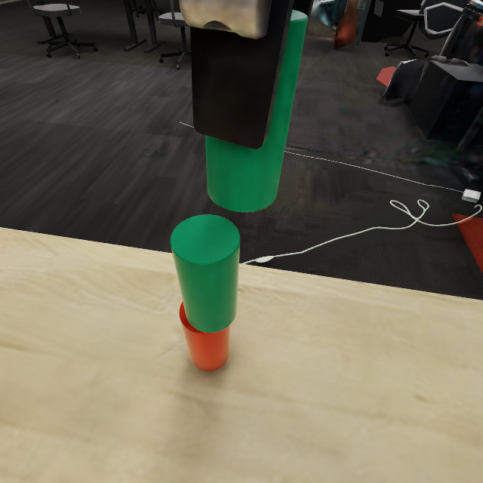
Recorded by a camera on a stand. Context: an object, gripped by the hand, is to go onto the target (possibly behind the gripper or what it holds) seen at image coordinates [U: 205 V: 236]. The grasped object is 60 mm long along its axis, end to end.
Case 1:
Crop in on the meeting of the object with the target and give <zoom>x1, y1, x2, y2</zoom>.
<zoom>120, 110, 350, 340</zoom>
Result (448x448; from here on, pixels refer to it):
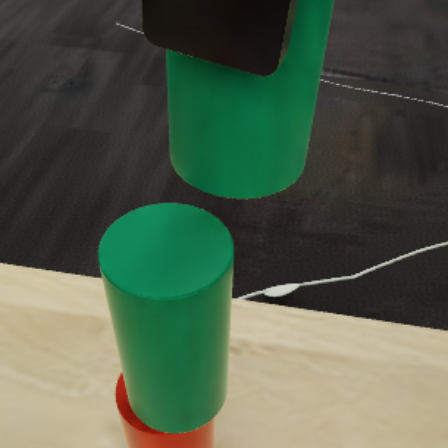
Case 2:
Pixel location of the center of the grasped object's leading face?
[237, 156]
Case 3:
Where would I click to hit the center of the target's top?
[166, 246]
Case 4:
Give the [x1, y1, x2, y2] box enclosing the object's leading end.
[170, 119, 304, 200]
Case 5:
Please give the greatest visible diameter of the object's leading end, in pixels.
135
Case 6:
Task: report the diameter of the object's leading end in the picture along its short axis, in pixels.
80
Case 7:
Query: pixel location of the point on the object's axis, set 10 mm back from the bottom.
[240, 116]
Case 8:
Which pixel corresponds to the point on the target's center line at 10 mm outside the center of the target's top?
[163, 211]
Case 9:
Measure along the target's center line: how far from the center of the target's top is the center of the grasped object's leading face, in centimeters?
1.35 cm
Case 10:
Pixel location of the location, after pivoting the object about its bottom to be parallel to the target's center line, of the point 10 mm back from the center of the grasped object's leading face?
[239, 116]
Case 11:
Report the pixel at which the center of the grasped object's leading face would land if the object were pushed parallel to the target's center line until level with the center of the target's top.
[235, 203]
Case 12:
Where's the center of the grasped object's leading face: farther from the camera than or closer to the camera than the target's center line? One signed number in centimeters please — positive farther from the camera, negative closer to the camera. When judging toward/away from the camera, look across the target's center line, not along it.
+1.39
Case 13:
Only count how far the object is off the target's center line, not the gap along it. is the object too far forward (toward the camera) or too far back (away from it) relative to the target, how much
too far back, 13.9 mm
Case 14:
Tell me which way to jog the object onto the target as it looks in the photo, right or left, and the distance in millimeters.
Left, 15.9 millimeters
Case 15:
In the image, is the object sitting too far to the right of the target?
Yes
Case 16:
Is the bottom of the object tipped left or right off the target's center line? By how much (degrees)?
1° left
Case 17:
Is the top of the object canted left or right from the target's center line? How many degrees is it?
1° right
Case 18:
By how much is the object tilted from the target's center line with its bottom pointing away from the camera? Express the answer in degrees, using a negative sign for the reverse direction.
-1
